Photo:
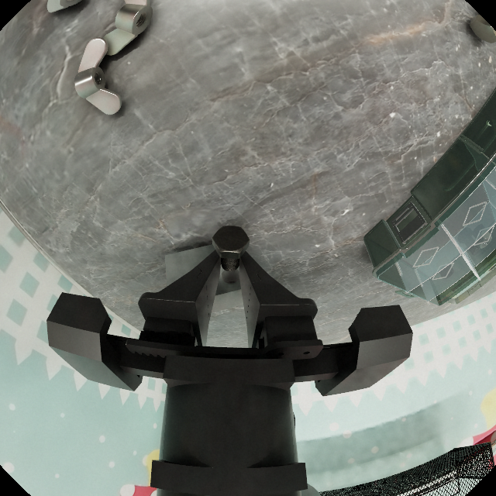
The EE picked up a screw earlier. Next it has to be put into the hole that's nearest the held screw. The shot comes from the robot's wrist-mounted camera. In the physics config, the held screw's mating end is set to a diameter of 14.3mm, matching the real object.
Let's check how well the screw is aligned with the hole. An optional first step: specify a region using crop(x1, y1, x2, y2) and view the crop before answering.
crop(180, 230, 280, 330)
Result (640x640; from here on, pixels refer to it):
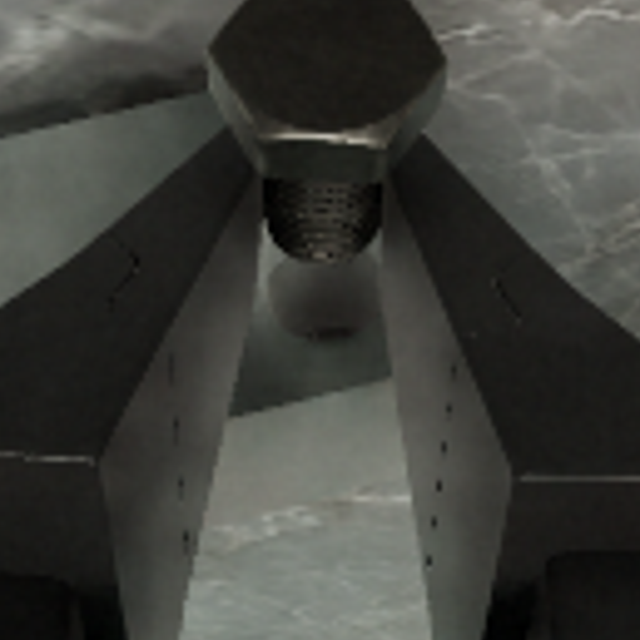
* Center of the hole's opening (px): (326, 290)
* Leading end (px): (322, 221)
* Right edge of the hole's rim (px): (387, 283)
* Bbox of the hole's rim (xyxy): [264, 242, 387, 341]
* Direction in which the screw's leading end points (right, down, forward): [-0.08, 0.58, 0.81]
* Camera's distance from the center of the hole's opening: 18.8 cm
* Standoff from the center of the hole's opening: 15.3 mm
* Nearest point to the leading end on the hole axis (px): (317, 216)
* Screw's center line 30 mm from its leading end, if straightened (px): (303, 44)
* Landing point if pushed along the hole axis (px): (330, 295)

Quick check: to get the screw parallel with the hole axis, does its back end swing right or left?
Left

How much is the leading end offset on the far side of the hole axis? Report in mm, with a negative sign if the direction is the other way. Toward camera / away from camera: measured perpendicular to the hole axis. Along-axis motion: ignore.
-0.9

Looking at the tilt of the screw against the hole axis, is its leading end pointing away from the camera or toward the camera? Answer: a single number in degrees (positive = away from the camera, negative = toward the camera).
8
